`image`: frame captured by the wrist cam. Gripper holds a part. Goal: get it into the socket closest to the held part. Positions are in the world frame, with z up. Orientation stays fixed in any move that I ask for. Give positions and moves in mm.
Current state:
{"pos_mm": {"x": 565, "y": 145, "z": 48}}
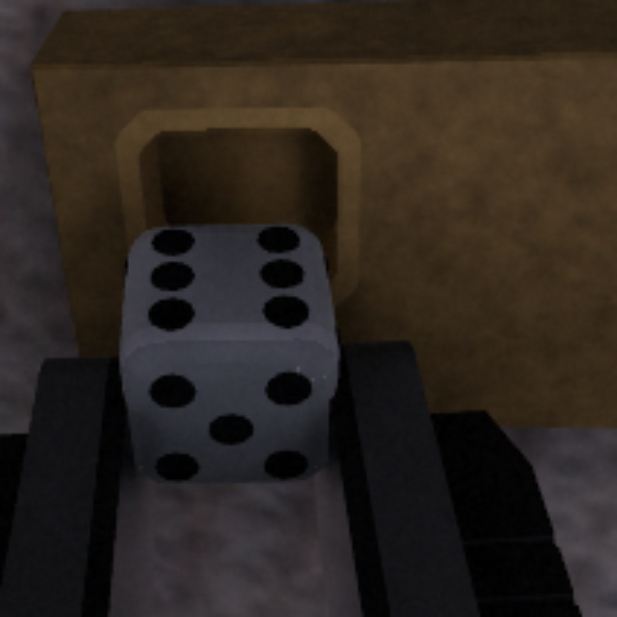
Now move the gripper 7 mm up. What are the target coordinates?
{"x": 565, "y": 145, "z": 55}
